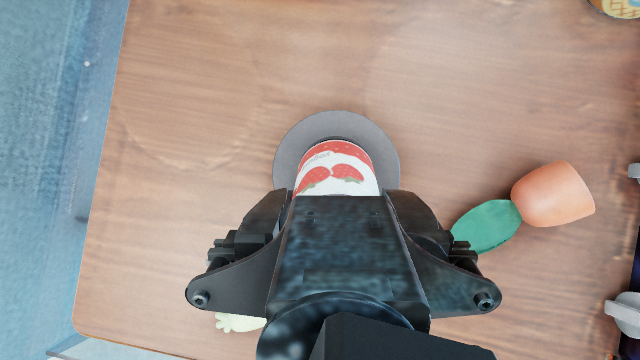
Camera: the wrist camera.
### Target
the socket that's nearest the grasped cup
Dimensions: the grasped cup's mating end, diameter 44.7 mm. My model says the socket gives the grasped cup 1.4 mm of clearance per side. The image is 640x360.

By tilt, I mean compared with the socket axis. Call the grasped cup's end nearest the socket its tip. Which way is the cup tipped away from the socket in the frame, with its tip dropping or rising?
rising
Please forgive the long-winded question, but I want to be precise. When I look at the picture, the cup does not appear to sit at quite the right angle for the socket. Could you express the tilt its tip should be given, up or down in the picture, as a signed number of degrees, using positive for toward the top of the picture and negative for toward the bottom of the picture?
-29°
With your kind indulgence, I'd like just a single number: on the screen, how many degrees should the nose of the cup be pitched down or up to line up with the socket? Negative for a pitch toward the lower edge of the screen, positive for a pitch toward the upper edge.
-29°
